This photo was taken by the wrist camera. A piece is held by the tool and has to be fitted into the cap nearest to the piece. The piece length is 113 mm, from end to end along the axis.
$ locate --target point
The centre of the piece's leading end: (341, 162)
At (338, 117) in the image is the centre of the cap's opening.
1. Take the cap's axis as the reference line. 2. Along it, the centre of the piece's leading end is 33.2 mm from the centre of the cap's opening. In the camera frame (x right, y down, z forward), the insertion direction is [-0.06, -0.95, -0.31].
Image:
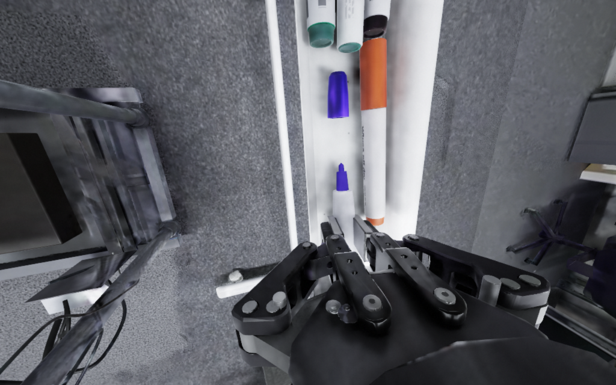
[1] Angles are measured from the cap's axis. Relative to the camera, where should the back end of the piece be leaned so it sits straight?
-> Away from the camera

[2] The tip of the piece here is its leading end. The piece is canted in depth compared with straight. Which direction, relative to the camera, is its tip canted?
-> Away from the camera

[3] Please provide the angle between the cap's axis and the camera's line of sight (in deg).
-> 87.7

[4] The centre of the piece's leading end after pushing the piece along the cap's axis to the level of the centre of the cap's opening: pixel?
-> (340, 117)
